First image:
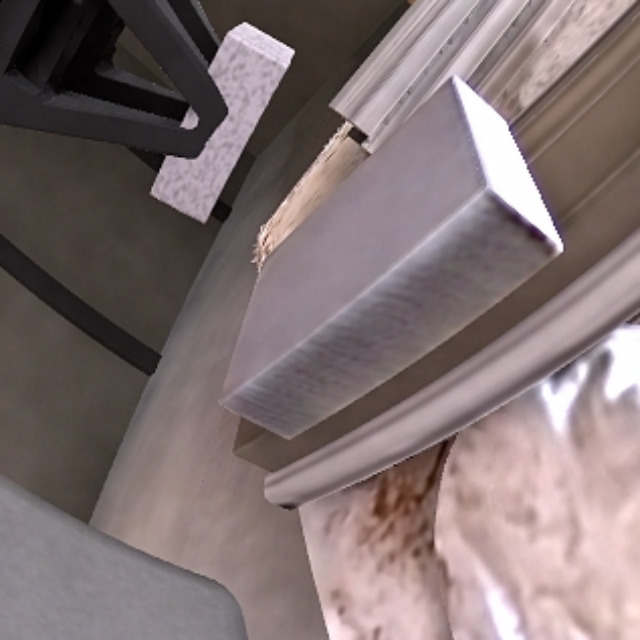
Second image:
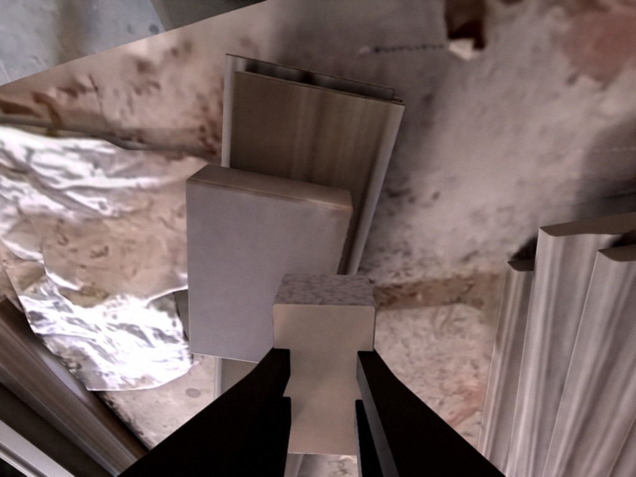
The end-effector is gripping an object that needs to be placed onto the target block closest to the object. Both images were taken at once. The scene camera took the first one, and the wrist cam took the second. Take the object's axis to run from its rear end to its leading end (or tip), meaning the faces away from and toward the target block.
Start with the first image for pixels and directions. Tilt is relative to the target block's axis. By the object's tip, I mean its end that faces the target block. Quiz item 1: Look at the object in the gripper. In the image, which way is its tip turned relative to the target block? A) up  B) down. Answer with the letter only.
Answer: A

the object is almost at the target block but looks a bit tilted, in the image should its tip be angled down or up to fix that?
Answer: its tip should be angled down.

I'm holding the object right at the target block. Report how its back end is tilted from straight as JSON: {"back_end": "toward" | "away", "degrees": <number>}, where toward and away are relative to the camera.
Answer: {"back_end": "away", "degrees": 3.7}

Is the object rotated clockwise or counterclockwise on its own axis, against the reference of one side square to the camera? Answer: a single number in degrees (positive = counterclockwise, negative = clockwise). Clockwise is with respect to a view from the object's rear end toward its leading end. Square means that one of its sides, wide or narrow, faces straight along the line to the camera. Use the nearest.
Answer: -19.2

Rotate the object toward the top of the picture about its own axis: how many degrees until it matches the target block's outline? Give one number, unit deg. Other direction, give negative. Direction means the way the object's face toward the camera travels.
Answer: -10.6

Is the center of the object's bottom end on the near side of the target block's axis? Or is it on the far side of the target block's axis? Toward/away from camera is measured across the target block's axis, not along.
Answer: Far side

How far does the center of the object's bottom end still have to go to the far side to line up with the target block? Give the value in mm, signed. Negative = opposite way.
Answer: -30.9

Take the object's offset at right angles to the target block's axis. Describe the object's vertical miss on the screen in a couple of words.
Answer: Too far up

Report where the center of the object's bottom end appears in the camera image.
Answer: [249, 134]

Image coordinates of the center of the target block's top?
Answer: [336, 236]

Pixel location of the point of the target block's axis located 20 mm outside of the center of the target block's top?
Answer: [279, 193]

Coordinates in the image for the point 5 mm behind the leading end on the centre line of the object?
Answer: [236, 127]

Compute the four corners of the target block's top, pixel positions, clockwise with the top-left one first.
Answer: [261, 258], [453, 69], [489, 185], [215, 405]

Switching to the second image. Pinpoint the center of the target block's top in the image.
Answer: [258, 292]

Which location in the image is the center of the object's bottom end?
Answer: [324, 345]

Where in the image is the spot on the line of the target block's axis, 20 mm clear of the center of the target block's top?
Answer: [248, 323]

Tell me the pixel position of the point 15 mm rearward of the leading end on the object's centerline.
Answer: [323, 374]

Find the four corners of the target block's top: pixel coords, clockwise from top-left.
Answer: [183, 178], [354, 210], [312, 373], [188, 353]

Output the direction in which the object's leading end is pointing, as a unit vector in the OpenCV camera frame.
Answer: [0.04, -0.30, 0.95]

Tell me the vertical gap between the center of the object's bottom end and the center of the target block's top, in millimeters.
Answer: 33.4

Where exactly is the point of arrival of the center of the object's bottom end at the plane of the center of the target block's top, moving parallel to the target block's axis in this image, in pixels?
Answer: [326, 289]

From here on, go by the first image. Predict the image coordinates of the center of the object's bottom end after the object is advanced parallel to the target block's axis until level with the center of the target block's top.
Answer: [329, 196]
